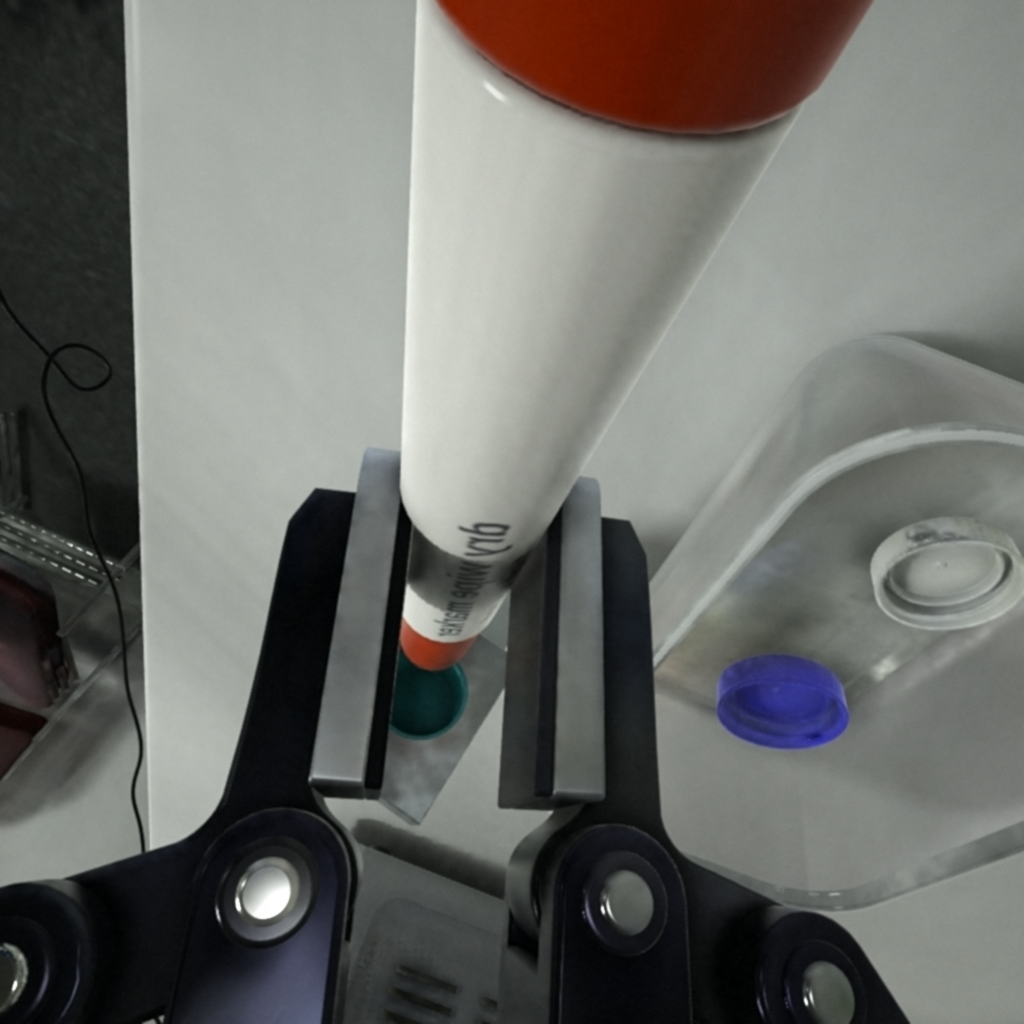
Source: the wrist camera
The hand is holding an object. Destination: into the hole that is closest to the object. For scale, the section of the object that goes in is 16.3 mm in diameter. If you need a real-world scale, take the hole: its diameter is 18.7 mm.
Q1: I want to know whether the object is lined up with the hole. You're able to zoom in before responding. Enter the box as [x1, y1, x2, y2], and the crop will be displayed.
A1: [250, 480, 560, 790]
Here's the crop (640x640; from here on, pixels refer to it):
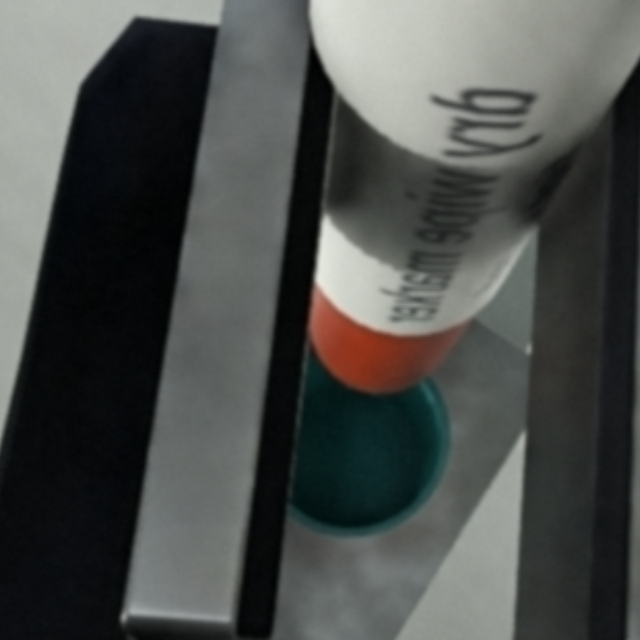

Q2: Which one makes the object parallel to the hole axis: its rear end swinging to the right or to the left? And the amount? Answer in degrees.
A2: 1 degree right

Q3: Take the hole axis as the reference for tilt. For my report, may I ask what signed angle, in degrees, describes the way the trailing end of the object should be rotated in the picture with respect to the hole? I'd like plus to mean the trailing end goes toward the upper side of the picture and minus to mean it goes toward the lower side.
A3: +3°

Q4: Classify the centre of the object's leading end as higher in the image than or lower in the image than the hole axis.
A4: Higher

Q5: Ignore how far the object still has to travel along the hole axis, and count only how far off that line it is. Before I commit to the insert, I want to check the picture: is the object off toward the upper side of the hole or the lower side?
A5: It's off toward the upper side in the picture.

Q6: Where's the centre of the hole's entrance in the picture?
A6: [354, 435]

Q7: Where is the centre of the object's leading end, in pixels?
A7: [382, 321]

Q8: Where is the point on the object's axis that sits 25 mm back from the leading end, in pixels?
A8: [400, 262]

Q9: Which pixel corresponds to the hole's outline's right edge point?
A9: [442, 438]

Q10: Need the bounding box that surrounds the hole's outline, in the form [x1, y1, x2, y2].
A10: [264, 348, 441, 528]

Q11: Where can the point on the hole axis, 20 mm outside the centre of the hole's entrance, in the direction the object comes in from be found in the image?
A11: [366, 395]

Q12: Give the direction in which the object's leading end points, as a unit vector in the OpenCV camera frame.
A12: [-0.17, 0.39, 0.90]

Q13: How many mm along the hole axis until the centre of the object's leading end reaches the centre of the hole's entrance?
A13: Can't tell exactly from nearly end-on: roughly 0 to 7 mm. A side view would help.

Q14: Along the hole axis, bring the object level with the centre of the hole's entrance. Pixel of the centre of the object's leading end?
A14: [380, 329]

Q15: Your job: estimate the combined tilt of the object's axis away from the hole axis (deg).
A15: 3

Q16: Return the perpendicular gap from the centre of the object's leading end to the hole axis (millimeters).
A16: 11.7
